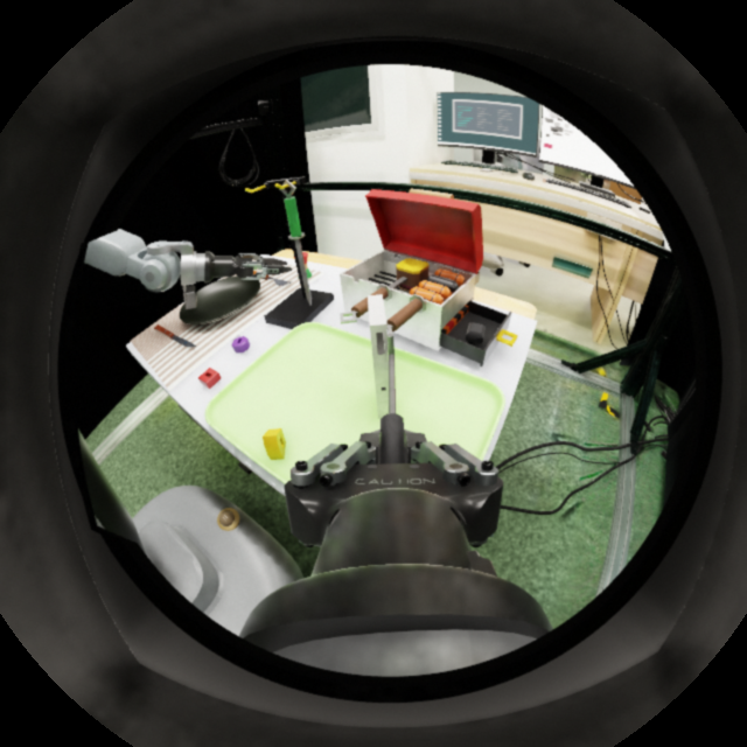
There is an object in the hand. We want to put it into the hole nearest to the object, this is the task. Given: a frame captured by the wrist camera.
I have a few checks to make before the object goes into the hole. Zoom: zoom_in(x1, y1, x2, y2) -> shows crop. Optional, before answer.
zoom_in(330, 300, 450, 420)
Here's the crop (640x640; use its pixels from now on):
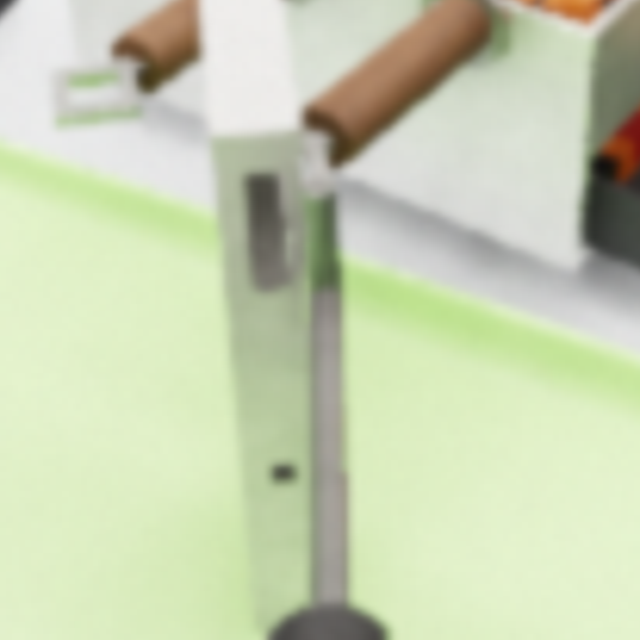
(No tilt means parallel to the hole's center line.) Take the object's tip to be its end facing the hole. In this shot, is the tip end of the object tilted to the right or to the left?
It's tilted to the right.
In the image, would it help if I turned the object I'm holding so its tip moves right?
No
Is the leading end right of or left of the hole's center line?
Right
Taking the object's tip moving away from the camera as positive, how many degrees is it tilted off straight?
5°
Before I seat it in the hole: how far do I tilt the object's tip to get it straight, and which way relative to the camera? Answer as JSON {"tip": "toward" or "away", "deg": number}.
{"tip": "toward", "deg": 5}
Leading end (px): (323, 238)
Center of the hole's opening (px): (268, 234)
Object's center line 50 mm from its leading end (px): (325, 412)
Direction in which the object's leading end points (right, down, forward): [0.04, -0.64, 0.77]
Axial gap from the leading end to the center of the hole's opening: 3.1 mm
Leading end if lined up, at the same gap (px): (269, 244)
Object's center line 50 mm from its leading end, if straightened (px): (351, 429)
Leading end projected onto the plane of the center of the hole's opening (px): (321, 228)
